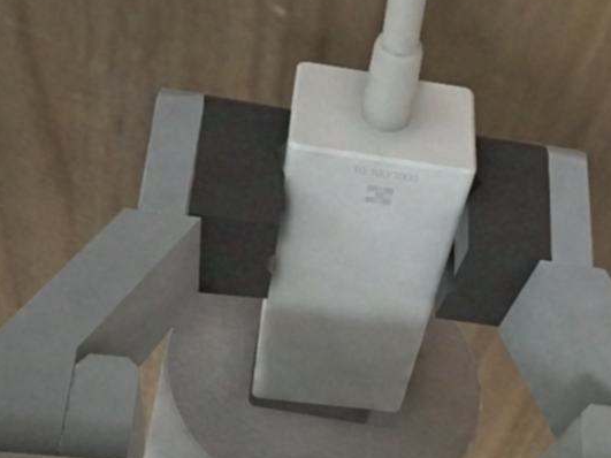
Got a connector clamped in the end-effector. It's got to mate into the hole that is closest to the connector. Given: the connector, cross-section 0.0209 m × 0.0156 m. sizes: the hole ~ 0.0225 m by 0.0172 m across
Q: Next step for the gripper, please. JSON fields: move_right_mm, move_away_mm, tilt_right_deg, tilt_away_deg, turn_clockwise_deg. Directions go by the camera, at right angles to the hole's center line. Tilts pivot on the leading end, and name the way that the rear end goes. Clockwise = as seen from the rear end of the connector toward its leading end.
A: {"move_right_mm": 0.5, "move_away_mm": 0.6, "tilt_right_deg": 6, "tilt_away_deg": 2, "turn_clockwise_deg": 1}

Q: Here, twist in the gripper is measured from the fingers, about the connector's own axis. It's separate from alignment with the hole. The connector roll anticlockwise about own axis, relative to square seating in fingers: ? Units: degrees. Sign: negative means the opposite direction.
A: -1

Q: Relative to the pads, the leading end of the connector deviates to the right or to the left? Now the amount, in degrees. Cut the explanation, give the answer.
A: 1° right

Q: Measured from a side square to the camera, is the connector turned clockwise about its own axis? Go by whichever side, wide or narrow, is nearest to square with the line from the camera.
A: No

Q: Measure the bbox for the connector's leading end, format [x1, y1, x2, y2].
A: [251, 310, 401, 414]

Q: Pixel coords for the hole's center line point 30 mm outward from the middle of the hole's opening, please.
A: (383, 237)

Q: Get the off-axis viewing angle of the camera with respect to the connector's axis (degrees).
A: 35

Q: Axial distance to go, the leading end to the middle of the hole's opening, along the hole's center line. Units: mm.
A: 2 mm

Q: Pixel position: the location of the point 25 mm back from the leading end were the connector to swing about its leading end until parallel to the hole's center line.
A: (372, 252)

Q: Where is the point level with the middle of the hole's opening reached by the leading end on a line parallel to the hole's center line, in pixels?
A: (325, 370)
